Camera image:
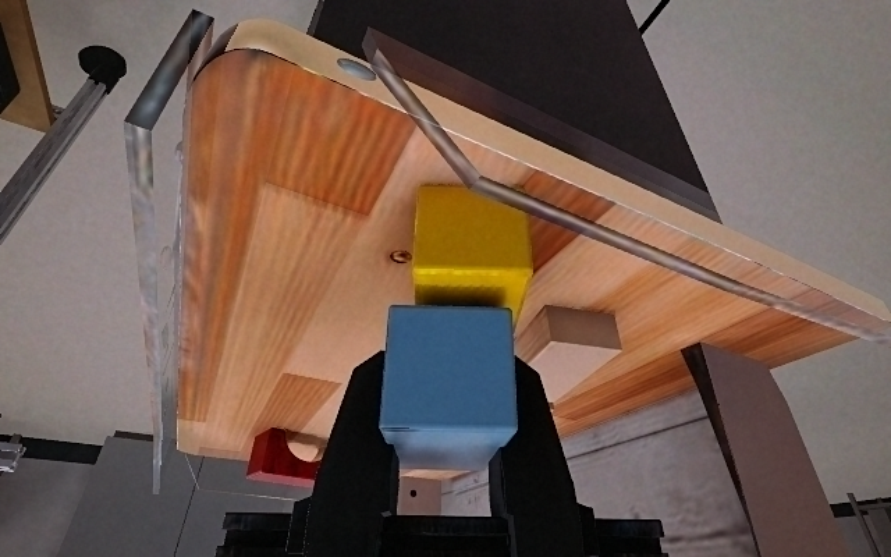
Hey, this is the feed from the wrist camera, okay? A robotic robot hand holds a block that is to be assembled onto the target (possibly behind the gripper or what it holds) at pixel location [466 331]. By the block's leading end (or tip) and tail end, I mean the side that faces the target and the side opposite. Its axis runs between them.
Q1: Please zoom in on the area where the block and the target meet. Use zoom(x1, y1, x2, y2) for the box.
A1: zoom(300, 220, 570, 490)
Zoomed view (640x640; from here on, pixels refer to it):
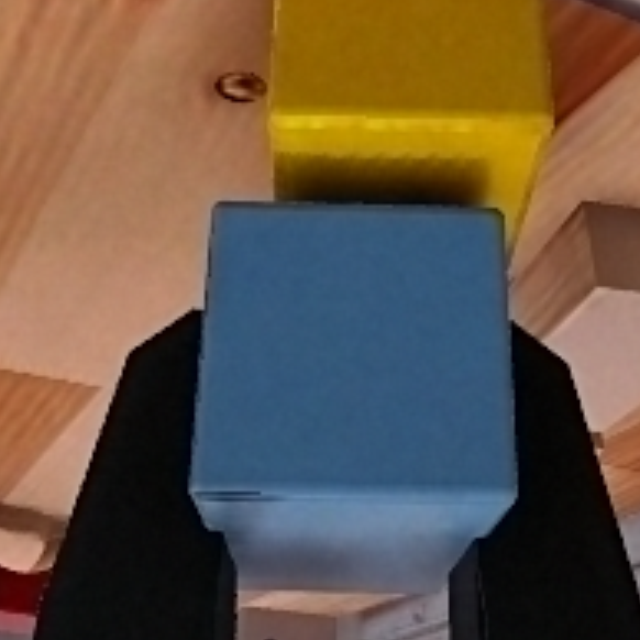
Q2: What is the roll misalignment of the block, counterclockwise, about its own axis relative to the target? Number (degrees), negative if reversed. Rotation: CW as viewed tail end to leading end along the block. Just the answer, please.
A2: -1
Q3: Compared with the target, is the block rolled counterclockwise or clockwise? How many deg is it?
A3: Clockwise, 1 degree
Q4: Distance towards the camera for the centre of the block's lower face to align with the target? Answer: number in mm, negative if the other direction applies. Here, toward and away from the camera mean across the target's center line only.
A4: 5
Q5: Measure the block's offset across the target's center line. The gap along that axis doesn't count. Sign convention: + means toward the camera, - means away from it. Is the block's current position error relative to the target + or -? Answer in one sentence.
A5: The error is -.
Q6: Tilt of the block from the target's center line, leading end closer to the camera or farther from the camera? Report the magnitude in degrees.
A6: Closer, 4 degrees
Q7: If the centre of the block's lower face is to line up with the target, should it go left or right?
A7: Right
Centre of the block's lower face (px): [349, 309]
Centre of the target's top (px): [395, 263]
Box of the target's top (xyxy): [264, 117, 560, 362]
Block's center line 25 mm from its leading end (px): [346, 523]
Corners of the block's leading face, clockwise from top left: [211, 195], [505, 203], [441, 386], [243, 381]
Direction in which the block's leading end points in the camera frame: [0.01, -0.87, 0.50]
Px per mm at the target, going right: 8.3
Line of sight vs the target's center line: 63 degrees
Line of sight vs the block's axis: 69 degrees
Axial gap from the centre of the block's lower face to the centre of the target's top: 4 mm
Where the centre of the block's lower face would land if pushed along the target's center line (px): [349, 281]
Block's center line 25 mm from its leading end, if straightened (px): [345, 519]
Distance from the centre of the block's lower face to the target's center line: 8 mm
